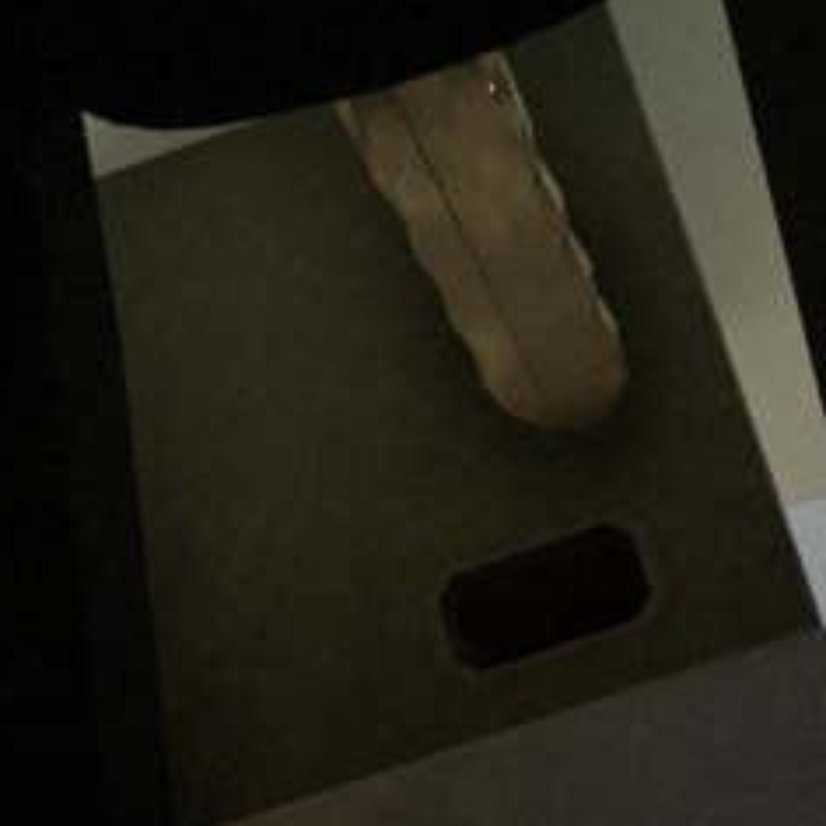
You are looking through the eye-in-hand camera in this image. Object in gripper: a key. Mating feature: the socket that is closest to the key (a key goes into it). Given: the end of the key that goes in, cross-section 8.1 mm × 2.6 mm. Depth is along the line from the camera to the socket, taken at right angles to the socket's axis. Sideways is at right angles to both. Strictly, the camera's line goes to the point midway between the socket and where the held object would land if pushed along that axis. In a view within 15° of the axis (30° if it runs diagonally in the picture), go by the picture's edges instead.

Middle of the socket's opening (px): x=543, y=597
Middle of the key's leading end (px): x=579, y=415
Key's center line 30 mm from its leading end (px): x=441, y=123
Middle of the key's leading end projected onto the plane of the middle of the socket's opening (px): x=585, y=428
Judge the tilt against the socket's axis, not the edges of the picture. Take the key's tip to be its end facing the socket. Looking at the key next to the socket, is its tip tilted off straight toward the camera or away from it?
Its tip is tilted off toward the camera.
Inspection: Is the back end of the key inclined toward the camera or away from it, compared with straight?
The back end is inclined 2° away from the camera.
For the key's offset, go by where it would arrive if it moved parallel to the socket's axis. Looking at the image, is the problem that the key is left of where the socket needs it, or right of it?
It's right of it.
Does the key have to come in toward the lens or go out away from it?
in
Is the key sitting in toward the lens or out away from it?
out
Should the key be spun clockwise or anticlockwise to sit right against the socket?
anticlockwise
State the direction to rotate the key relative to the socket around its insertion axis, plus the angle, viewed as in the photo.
counterclockwise, 4°
